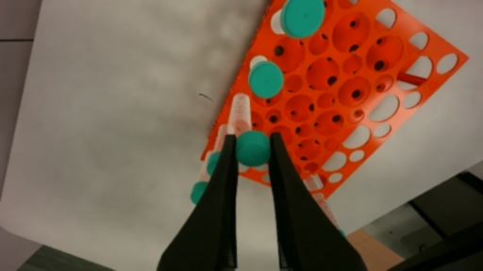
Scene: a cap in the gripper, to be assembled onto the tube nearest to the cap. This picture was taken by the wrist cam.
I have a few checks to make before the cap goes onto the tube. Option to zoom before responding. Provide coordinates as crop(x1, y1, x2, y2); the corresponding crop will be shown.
crop(210, 70, 310, 170)
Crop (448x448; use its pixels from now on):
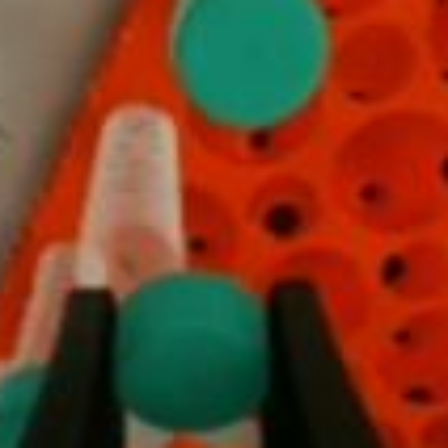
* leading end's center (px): (189, 329)
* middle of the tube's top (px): (129, 270)
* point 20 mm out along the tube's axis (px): (124, 340)
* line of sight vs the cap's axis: 42°
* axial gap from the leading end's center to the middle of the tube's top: 14 mm
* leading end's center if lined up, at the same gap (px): (126, 318)
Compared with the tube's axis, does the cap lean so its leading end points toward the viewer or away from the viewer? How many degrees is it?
10° toward
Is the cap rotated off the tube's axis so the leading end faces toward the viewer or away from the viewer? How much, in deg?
10° toward
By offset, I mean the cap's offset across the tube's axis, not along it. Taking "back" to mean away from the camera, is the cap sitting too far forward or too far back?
too far back
